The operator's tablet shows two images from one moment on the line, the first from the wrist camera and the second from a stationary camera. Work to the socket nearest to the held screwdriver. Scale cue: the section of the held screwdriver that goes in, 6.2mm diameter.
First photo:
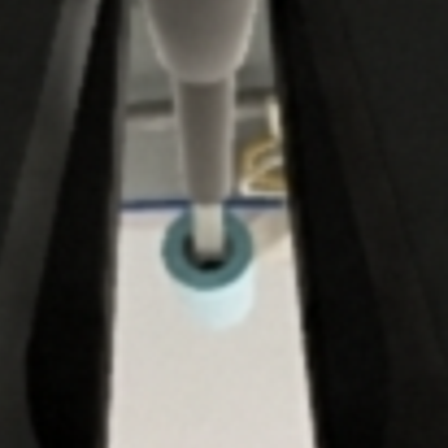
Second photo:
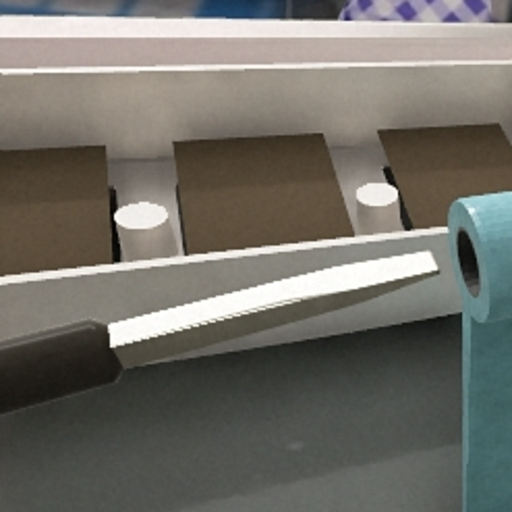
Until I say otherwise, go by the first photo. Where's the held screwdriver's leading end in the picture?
[209, 248]

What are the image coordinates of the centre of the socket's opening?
[207, 248]

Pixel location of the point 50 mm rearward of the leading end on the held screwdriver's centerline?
[204, 126]

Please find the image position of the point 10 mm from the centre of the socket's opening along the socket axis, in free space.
[205, 237]

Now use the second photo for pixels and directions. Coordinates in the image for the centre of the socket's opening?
[468, 262]

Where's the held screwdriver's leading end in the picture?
[436, 261]

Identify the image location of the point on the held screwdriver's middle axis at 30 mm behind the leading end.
[89, 354]

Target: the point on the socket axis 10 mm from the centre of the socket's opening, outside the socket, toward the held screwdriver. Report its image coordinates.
[367, 280]

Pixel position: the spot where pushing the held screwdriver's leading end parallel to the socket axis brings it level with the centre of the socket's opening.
[467, 256]

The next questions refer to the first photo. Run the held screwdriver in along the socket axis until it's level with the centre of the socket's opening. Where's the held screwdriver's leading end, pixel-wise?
[209, 252]

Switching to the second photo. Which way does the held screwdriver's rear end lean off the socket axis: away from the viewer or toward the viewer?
Away

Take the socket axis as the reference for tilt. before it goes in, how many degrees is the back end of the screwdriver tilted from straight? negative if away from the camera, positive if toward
-6.1°

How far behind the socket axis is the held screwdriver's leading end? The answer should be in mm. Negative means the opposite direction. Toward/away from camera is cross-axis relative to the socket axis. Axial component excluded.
-0.2
